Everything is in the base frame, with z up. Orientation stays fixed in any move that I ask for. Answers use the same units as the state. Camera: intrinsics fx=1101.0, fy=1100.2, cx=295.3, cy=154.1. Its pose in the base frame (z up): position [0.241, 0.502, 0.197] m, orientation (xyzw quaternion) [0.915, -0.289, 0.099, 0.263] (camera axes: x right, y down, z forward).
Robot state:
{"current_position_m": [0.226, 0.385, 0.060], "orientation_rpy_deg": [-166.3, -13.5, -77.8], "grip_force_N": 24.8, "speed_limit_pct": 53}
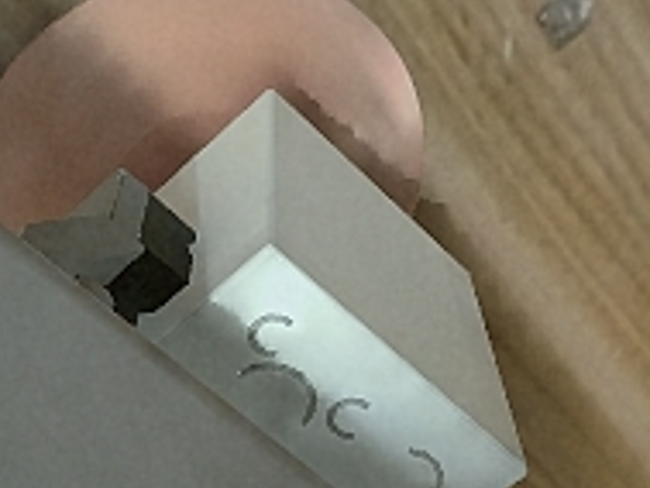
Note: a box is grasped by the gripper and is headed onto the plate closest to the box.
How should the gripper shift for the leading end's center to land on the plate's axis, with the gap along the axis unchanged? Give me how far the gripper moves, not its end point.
[-0.003, 0.001, 0.000]

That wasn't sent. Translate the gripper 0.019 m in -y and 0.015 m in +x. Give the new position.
[0.241, 0.366, 0.060]
